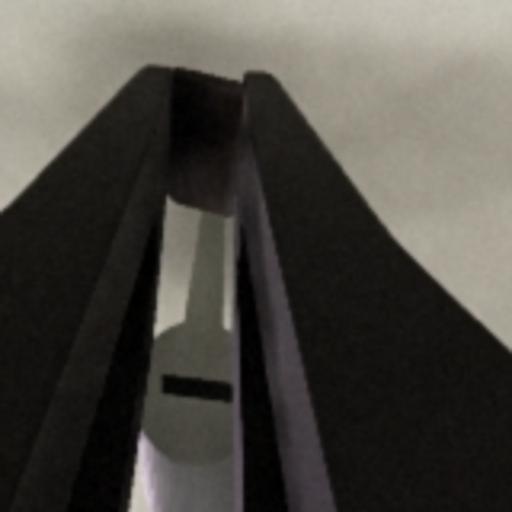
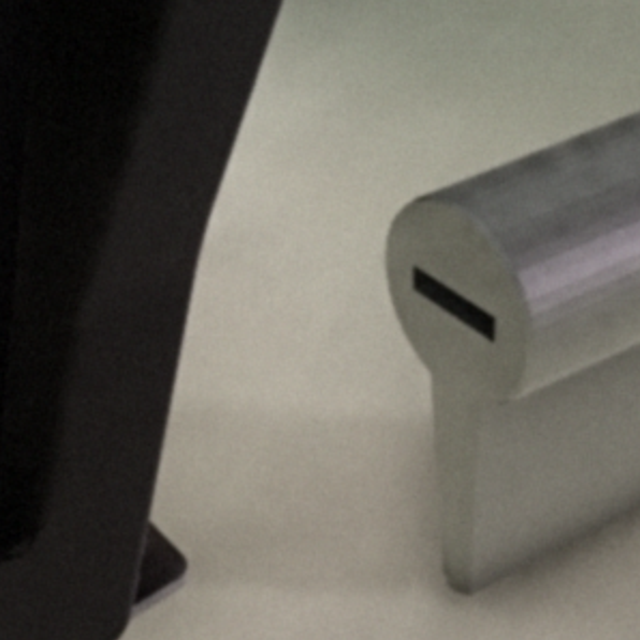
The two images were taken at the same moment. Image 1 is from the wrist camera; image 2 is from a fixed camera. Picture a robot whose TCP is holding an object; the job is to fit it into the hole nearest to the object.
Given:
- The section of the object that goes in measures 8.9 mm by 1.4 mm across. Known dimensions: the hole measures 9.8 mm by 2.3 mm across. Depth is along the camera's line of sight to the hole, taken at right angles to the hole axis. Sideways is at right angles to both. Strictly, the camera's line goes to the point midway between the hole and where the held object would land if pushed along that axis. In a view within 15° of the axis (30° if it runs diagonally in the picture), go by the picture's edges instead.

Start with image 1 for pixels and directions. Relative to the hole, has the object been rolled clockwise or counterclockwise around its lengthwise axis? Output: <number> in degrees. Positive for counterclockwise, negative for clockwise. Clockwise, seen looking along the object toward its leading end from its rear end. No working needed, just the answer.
-13

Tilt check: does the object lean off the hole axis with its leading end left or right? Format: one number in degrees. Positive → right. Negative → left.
0

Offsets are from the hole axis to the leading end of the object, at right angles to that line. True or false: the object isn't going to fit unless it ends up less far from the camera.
True

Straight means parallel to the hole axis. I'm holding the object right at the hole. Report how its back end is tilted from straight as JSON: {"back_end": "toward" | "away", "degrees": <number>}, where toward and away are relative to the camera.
{"back_end": "away", "degrees": 7}

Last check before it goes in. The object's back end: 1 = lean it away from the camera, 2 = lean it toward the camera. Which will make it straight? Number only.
2
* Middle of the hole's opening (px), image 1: (197, 388)
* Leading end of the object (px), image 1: (202, 206)
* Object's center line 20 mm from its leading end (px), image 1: (205, 79)
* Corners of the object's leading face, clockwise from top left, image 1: (171, 191), (238, 211), (235, 221), (167, 201)
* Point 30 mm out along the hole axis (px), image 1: (199, 278)
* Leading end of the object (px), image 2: (162, 536)
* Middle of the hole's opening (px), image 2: (453, 303)
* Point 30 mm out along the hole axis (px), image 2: (131, 439)
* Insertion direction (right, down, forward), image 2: [0.86, -0.29, 0.43]
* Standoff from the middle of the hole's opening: 28.3 mm
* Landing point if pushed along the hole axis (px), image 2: (456, 403)
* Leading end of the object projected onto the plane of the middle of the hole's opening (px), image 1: (200, 314)
